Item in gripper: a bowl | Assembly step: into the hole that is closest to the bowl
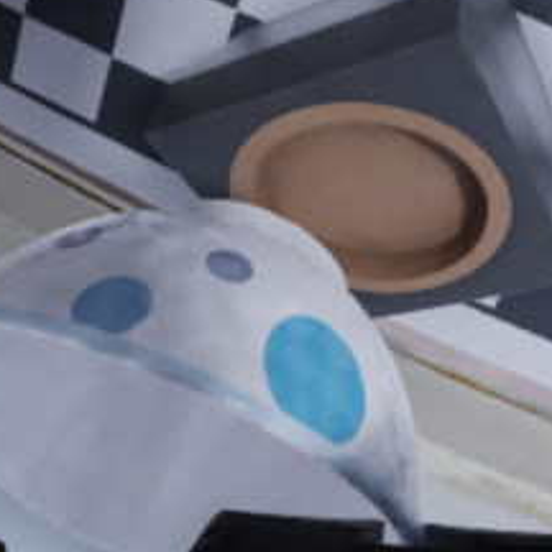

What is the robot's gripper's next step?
Swing the bowl's rear end 7° right and 2° away from the camera, pivoting on its leading end. Shift the bowl 26.8 mm right and 3.8 mm away from the camera. Then push it straight in.
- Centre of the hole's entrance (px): (367, 209)
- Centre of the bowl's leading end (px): (248, 272)
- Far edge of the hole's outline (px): (347, 276)
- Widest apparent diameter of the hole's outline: 240 px
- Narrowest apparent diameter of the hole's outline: 156 px
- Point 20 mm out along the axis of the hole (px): (357, 266)
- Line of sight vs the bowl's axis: 54°
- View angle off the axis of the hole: 50°
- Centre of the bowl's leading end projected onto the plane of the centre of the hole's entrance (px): (275, 179)
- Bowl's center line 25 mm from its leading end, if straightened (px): (223, 355)
